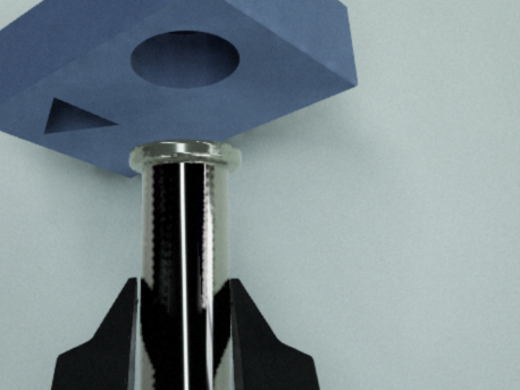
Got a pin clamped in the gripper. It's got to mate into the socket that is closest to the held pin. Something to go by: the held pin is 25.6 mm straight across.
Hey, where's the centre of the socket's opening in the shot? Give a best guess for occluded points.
[185, 61]
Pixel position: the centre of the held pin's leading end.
[185, 150]
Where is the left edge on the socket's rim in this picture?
[130, 62]
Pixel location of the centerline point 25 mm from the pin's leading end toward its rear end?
[185, 261]
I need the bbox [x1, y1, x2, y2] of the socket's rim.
[130, 30, 239, 88]
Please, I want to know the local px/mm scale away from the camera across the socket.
2.1
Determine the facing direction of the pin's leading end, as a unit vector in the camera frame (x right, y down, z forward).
[0.00, -0.97, 0.26]
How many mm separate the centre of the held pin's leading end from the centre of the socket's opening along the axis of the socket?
25 mm
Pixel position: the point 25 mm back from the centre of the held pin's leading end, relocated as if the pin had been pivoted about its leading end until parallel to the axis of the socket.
[187, 257]
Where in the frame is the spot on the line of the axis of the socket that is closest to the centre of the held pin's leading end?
[186, 154]
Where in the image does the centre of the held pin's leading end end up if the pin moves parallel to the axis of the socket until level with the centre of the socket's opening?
[183, 57]
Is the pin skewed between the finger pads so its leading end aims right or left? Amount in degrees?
0.2° left
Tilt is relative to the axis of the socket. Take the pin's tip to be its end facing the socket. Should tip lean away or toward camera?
away
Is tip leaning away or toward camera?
toward
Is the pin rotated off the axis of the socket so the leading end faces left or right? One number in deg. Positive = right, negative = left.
+1.2
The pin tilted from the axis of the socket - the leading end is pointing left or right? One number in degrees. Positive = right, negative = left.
+1.2
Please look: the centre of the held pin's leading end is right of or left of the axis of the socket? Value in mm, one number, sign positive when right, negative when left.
0
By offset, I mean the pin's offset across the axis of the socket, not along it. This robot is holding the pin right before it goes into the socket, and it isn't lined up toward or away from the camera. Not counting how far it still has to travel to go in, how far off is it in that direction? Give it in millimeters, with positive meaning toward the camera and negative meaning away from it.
+2 mm
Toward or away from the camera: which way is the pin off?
Toward the camera
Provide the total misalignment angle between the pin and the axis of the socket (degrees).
12.4
